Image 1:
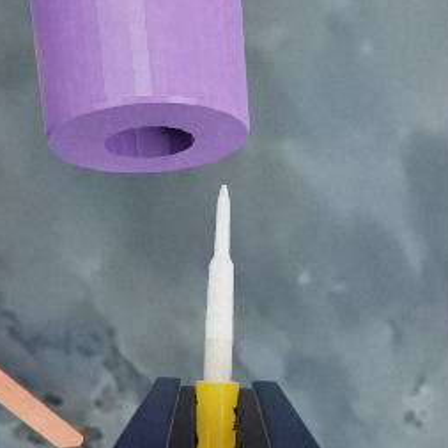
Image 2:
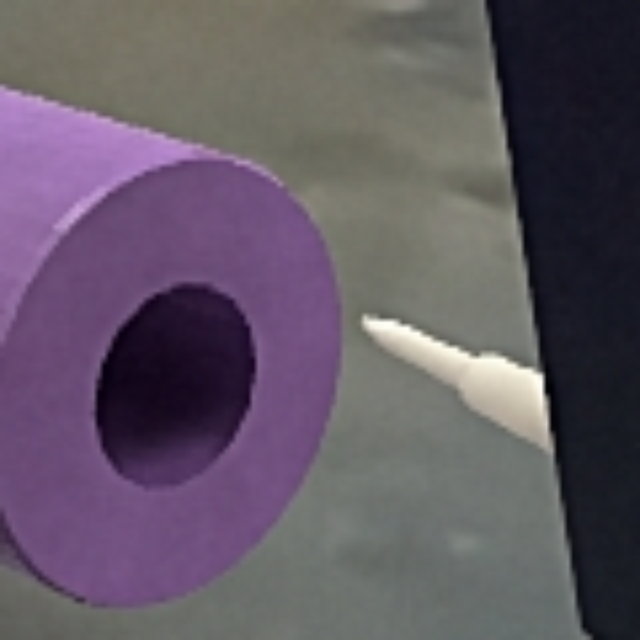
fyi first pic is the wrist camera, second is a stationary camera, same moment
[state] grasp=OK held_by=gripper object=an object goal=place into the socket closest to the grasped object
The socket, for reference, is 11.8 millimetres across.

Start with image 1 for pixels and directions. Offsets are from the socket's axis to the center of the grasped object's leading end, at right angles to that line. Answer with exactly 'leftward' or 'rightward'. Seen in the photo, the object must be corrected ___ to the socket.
leftward

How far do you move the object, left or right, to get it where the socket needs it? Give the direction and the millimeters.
9.4 mm left

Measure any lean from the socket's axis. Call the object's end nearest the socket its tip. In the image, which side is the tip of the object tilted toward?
Right

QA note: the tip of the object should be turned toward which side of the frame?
Left
